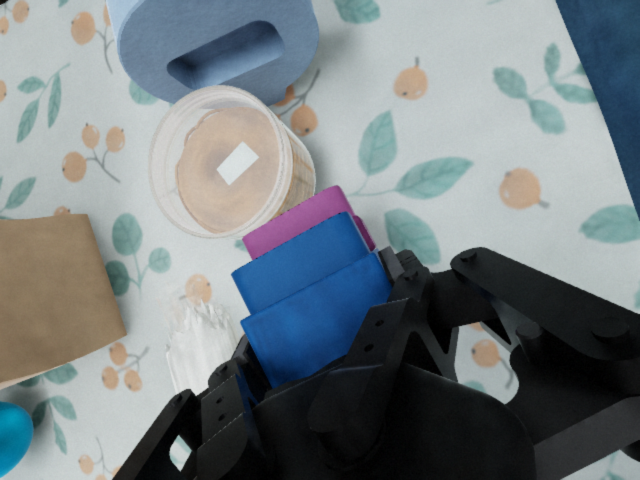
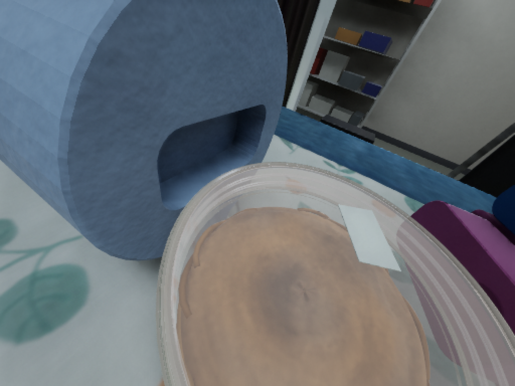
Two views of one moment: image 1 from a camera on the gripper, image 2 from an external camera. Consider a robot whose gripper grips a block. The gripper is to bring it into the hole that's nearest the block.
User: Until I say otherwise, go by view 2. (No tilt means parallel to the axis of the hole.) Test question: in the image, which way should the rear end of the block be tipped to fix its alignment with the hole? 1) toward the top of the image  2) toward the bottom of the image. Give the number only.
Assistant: 2
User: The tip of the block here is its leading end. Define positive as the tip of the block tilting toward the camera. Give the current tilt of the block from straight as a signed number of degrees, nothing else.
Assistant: 11
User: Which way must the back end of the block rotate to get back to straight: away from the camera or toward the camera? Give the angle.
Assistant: Toward the camera, 11°
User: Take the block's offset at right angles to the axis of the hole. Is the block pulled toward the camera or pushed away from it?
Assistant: pushed
